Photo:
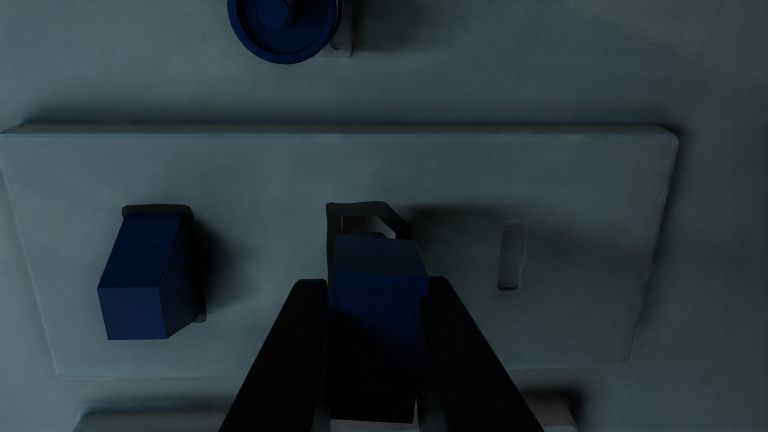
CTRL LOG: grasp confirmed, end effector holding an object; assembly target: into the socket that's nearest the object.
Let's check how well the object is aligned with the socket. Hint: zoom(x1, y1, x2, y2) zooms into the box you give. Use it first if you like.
zoom(160, 112, 480, 432)
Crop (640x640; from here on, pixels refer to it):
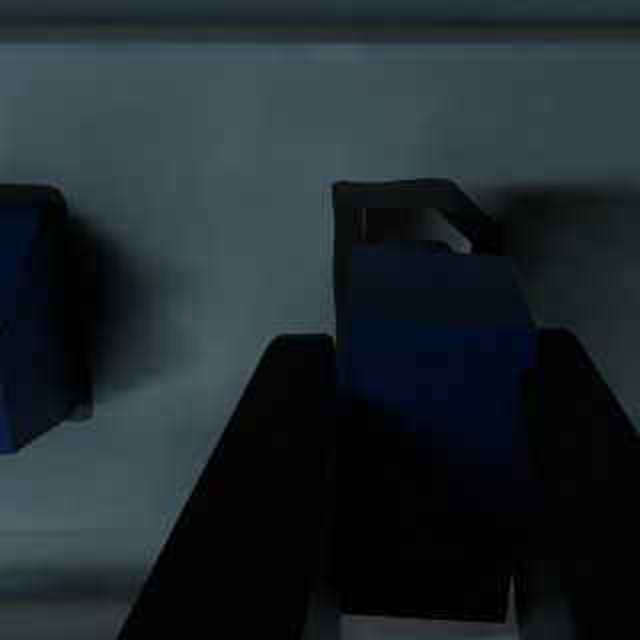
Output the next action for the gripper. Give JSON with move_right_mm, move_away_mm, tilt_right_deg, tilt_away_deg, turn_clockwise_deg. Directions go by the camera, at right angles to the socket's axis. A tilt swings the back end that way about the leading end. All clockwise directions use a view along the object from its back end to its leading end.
{"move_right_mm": 0.3, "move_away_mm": 0.3, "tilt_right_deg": 0, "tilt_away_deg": 8, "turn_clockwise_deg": 0}
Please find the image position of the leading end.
(415,329)
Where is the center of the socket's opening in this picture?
(417,298)
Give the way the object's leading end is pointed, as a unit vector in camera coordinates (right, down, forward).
[-0.05, -0.26, 0.97]
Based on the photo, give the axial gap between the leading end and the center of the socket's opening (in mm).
6.4 mm
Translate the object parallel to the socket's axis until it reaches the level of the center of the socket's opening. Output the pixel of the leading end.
(413,295)
